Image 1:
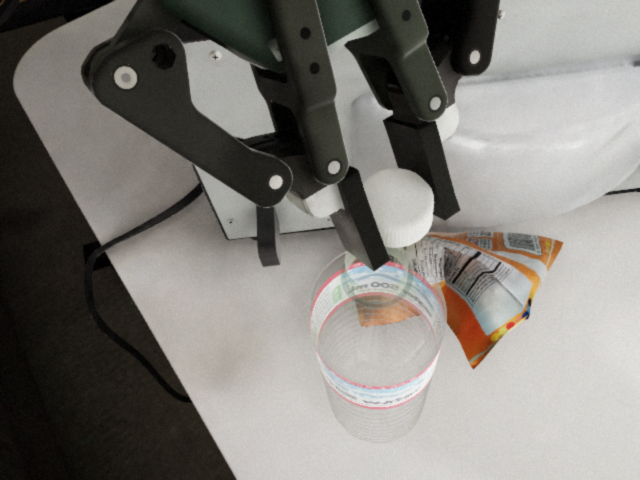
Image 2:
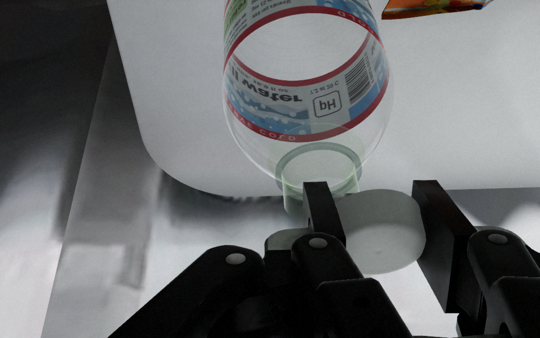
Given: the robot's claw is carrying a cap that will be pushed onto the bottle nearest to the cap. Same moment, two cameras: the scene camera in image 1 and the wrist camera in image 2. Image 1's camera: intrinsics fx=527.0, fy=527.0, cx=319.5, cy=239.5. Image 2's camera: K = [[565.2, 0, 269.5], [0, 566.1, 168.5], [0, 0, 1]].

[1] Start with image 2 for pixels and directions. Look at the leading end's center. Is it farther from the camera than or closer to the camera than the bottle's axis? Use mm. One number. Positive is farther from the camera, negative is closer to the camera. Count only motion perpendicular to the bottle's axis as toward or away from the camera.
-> -3.3
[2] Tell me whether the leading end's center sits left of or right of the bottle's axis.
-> right
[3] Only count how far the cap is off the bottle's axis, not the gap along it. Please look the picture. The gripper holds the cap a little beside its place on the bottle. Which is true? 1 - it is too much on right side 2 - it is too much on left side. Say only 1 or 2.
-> 1
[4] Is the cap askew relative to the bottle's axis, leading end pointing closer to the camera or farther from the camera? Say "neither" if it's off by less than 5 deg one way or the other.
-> neither
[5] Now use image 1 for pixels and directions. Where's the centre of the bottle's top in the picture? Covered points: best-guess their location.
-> [376, 274]
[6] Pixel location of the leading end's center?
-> [394, 215]
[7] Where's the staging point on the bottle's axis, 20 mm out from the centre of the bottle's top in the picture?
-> [376, 248]
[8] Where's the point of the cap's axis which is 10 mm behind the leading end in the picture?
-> [394, 199]
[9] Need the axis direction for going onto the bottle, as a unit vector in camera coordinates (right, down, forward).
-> [0.09, 0.51, 0.85]
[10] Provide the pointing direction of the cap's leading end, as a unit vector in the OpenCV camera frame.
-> [0.10, 0.51, 0.85]
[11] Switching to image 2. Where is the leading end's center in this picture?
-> [372, 219]
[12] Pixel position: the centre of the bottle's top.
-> [318, 175]
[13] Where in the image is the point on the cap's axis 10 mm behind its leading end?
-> [377, 248]
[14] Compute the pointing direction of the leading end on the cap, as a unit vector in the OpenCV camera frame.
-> [-0.03, -0.75, 0.66]
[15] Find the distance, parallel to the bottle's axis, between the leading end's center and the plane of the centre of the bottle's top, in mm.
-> 22.4 mm
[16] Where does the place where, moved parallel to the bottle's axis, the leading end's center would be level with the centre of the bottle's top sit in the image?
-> [360, 161]
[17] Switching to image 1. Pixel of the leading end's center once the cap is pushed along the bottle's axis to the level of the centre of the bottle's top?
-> [392, 245]
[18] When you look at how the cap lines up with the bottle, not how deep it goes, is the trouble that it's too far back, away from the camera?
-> Yes
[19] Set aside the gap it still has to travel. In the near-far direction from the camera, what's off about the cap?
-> It's too far from the camera.
